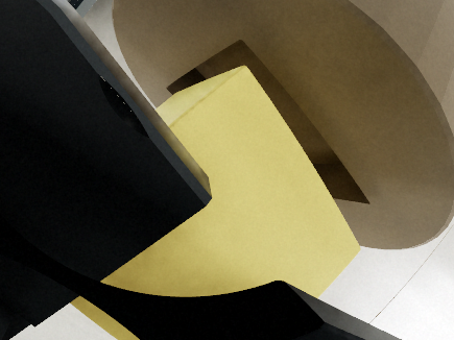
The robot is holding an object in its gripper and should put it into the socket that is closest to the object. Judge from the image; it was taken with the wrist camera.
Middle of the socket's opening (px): [257, 136]
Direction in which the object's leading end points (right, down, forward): [0.72, -0.68, 0.16]
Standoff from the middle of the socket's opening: 6.8 mm
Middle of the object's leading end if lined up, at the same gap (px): [245, 151]
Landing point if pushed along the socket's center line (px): [271, 142]

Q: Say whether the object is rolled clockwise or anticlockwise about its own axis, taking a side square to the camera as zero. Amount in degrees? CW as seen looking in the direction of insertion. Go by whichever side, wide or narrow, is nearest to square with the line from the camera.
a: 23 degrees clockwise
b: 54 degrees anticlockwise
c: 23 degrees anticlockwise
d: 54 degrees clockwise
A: a

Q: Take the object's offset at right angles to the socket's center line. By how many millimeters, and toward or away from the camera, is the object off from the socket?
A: 3.0 mm toward the camera.

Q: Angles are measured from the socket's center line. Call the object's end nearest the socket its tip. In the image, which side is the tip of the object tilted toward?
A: Right

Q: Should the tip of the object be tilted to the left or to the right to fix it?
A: The tip should be tilted to the left.

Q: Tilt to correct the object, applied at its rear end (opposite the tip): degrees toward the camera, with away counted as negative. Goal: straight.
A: 3°

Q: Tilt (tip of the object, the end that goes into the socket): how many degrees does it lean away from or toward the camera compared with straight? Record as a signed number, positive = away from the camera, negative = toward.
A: -3°

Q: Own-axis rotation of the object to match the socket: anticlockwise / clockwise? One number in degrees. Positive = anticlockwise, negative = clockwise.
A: 0
